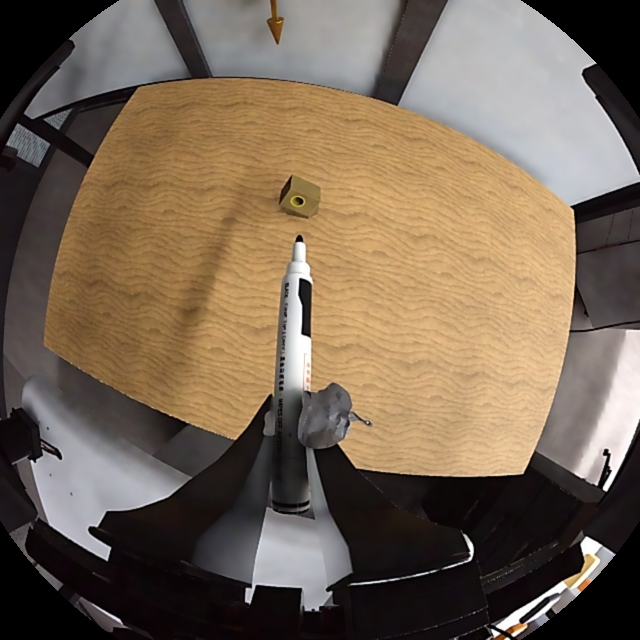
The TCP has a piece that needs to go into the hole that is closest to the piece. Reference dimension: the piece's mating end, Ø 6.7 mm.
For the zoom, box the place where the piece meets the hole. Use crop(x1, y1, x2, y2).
crop(240, 160, 380, 300)
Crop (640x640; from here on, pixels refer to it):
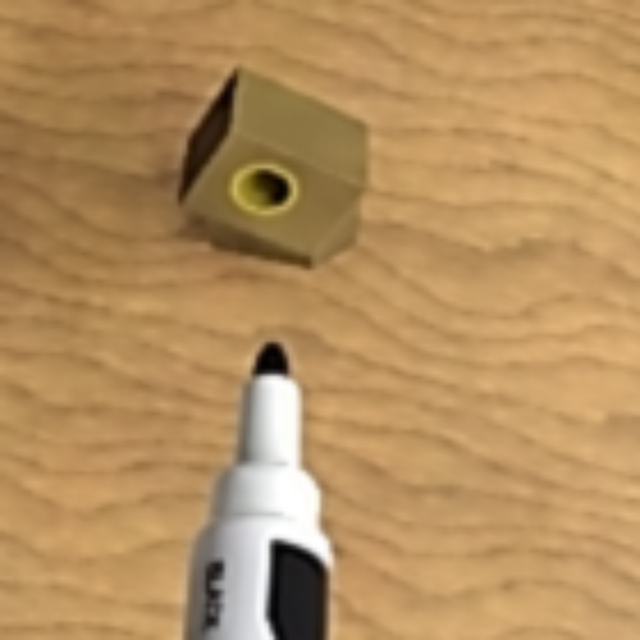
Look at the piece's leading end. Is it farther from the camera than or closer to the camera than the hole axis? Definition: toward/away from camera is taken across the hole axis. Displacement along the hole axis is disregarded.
closer
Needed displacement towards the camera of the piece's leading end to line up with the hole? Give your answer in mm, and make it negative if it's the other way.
-3.7
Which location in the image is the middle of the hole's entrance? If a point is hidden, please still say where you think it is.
[263, 189]
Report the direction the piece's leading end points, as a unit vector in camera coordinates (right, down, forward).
[0.01, -0.93, 0.37]
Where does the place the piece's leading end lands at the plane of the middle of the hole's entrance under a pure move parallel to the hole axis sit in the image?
[285, 171]
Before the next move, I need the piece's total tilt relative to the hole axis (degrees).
0°
